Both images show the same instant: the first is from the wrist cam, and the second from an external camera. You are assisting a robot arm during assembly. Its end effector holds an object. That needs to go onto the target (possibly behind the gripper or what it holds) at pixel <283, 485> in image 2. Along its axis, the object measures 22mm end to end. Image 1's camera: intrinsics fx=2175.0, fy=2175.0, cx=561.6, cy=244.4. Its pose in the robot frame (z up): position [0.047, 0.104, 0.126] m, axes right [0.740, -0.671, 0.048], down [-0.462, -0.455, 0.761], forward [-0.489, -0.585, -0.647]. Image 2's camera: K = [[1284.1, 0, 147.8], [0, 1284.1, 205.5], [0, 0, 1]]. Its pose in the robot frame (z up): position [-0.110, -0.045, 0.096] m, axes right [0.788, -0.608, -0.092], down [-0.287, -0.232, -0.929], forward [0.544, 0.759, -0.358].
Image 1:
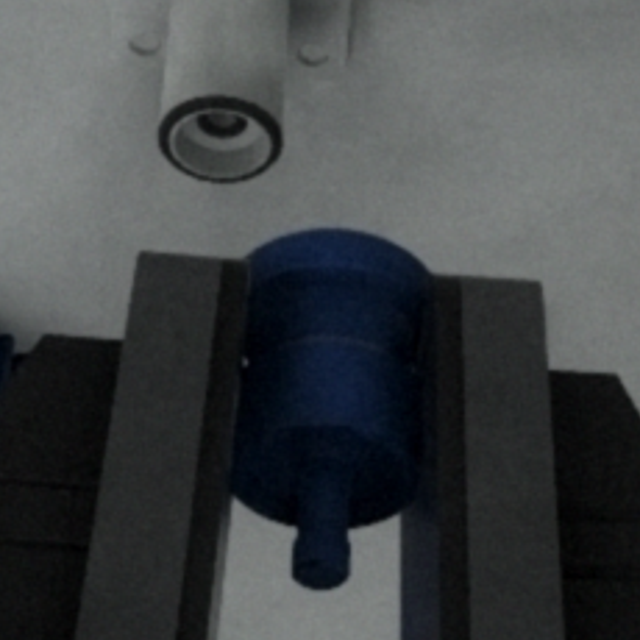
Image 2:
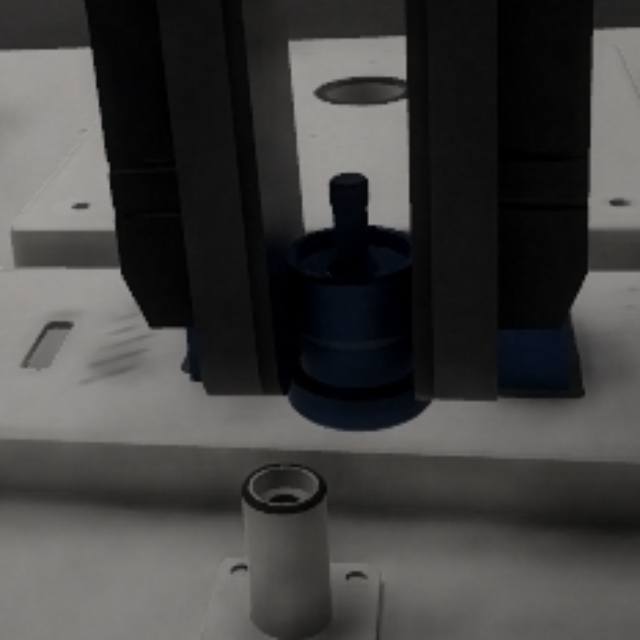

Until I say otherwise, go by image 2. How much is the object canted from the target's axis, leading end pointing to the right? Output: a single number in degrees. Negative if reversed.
+1
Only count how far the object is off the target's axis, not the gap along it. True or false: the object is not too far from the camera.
True
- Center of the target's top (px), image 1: (220, 144)
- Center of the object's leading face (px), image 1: (334, 290)
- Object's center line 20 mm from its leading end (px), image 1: (321, 554)
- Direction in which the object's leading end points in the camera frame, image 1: [-0.03, -0.77, 0.63]
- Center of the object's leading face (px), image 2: (360, 394)
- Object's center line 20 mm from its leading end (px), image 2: (349, 195)
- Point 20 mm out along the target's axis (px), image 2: (271, 301)
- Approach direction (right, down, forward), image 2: [0.09, 0.93, 0.36]
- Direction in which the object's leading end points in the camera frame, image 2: [0.11, 0.92, 0.37]
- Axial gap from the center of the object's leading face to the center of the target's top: 11.2 mm
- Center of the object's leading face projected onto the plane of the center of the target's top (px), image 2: (364, 496)
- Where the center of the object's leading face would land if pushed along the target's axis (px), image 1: (337, 164)
